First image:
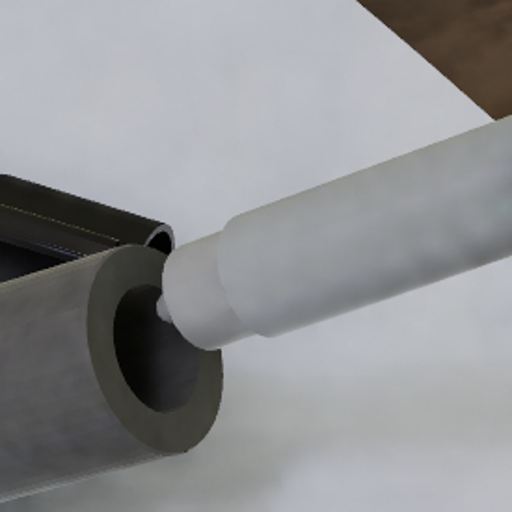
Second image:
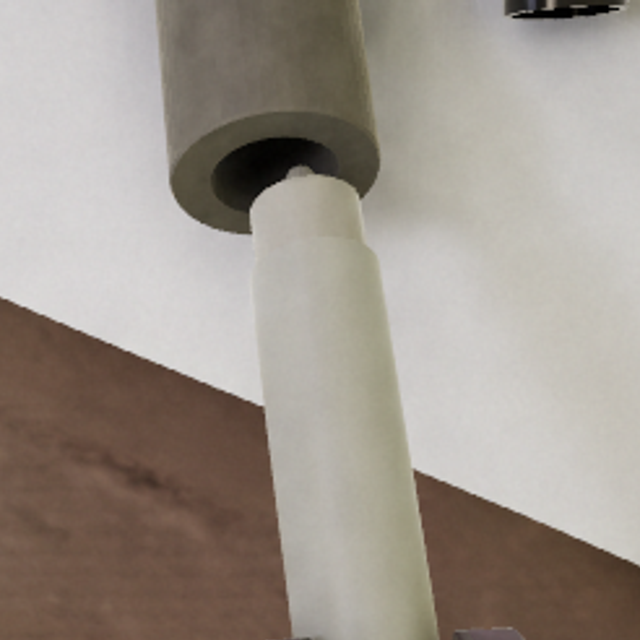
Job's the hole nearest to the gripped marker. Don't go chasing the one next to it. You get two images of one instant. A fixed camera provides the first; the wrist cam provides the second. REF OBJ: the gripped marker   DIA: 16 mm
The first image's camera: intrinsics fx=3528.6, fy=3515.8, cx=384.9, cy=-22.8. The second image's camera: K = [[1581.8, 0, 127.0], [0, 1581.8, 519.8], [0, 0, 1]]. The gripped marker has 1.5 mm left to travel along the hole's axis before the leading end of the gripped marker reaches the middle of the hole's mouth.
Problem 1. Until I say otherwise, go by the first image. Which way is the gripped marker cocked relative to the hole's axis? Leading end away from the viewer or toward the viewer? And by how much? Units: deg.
Away, 1 degree
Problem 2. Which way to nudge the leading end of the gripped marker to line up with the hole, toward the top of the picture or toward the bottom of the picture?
Down
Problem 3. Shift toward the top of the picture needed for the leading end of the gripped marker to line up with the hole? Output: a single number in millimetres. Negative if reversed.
-4
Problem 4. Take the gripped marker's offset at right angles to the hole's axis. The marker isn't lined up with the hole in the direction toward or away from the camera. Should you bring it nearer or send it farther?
Nearer
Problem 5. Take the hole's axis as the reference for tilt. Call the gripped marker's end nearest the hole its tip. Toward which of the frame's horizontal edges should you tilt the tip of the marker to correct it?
Toward the top edge
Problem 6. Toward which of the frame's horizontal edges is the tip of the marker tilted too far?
Toward the bottom edge
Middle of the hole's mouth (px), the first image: [156, 348]
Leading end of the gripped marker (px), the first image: [160, 311]
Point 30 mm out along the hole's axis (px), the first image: [346, 293]
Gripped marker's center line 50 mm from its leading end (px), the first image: [477, 199]
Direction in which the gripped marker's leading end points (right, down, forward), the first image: [-0.78, 0.32, 0.53]
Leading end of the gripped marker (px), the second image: [299, 168]
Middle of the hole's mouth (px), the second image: [275, 176]
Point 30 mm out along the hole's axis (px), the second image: [298, 382]
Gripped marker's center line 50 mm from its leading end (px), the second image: [347, 524]
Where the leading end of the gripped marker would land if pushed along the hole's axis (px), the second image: [298, 158]
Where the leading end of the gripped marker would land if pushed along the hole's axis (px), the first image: [151, 313]
